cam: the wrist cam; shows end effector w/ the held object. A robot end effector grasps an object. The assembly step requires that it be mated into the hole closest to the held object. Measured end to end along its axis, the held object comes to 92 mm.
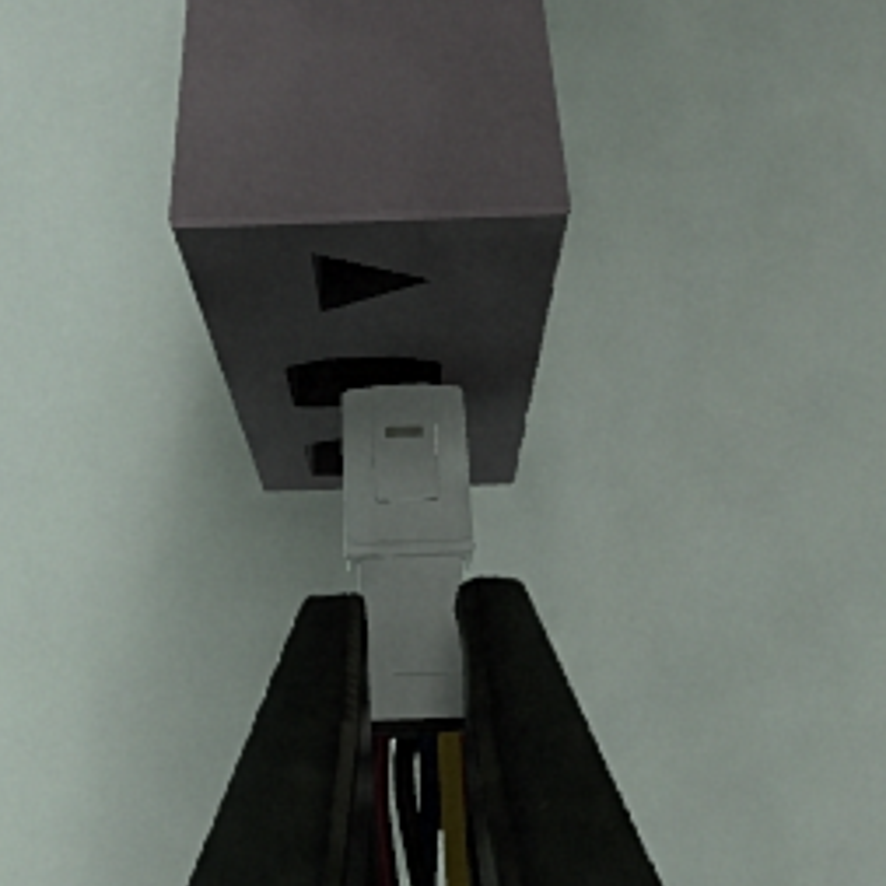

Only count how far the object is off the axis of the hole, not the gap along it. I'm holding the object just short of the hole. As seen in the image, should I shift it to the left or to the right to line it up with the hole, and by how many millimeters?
To the left, 3.3 mm
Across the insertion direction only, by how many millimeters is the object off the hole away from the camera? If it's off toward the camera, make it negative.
+3.3 mm
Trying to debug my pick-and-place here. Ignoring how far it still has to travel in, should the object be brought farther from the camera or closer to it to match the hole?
Closer
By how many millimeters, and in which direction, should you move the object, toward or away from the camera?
3.3 mm toward the camera
